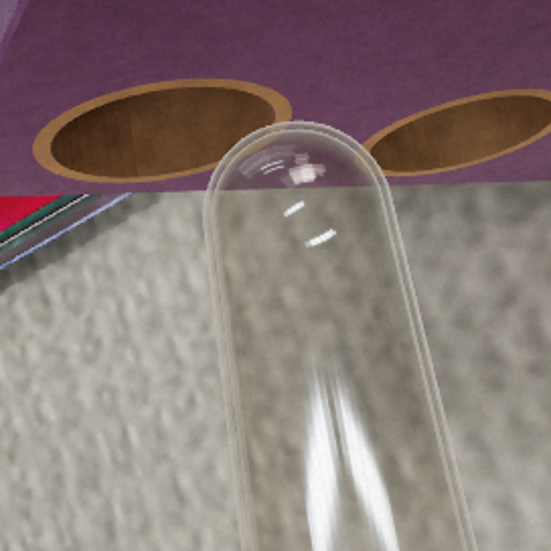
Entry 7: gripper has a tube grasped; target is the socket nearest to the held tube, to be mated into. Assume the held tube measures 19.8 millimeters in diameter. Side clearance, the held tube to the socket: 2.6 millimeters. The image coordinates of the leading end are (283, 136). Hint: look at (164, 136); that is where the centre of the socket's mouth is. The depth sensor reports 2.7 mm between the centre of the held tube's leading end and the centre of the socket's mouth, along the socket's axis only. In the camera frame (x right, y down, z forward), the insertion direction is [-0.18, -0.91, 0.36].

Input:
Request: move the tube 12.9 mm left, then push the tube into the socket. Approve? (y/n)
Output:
No. Swing the tube's back end 2 deg right and 11 deg away from the camera, pivoting on its leading end. Then make that move, and push it straight in.
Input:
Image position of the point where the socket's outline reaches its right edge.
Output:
(275, 115)
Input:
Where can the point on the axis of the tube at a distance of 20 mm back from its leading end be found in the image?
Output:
(314, 306)
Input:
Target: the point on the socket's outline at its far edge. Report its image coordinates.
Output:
(177, 172)
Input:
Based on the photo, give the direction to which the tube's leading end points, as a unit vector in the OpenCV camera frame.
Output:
[-0.13, -0.83, 0.54]
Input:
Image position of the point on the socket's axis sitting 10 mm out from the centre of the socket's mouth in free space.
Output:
(179, 222)
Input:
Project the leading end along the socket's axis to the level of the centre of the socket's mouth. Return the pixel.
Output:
(278, 114)
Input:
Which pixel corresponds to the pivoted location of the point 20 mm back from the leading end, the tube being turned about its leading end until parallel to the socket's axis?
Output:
(322, 315)
